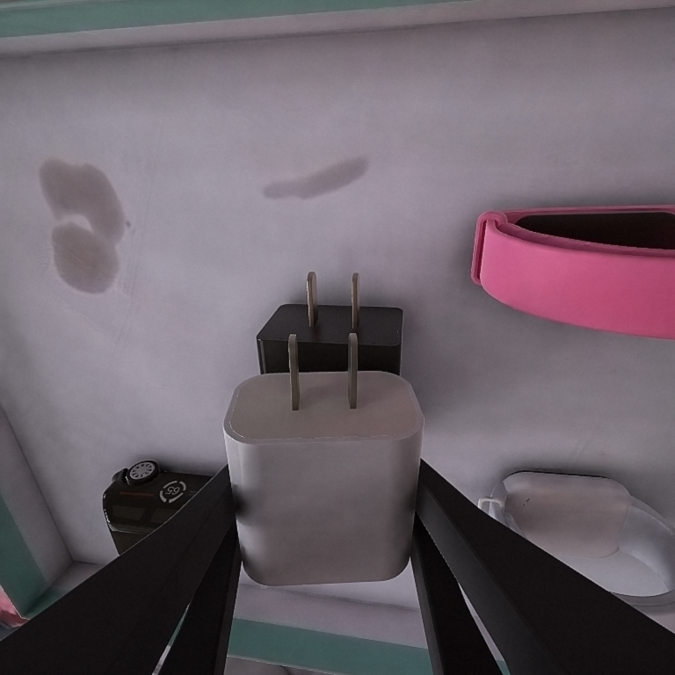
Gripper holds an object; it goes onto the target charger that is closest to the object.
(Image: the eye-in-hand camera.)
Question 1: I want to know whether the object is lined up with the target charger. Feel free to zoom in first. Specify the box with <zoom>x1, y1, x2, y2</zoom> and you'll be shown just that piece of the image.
<zoom>160, 270, 510, 620</zoom>
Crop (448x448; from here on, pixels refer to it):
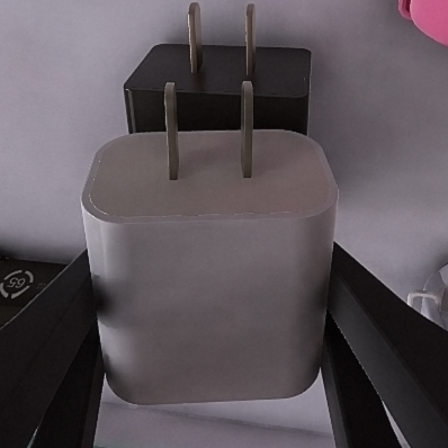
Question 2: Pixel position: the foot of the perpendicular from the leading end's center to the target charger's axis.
[208, 215]
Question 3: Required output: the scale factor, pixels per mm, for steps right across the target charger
4.3
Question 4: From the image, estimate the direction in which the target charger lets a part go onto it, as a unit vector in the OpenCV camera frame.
[0.17, -0.43, 0.89]
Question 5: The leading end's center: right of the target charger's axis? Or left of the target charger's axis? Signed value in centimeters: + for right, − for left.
0.0
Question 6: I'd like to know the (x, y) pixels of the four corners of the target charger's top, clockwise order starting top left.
[122, 88], [306, 99], [296, 286], [143, 268]
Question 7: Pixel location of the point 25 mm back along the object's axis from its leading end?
[213, 305]
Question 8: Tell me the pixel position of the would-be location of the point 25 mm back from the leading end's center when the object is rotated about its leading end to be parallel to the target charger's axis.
[182, 306]
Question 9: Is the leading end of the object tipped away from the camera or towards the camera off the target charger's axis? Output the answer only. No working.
away
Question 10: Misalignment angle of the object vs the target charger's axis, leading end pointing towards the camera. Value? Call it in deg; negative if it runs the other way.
-4.2
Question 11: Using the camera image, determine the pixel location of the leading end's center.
[210, 214]
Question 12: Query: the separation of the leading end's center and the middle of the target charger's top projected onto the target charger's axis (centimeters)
0.8 cm
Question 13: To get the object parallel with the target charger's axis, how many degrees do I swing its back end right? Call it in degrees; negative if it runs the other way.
-11.6
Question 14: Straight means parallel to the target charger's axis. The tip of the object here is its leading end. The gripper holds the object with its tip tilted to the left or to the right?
The tip is tilted to the left.
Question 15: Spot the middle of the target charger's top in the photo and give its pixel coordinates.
[215, 194]
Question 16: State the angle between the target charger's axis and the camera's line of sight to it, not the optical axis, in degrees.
38.8 degrees
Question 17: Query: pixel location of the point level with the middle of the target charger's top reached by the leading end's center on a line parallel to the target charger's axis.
[216, 193]
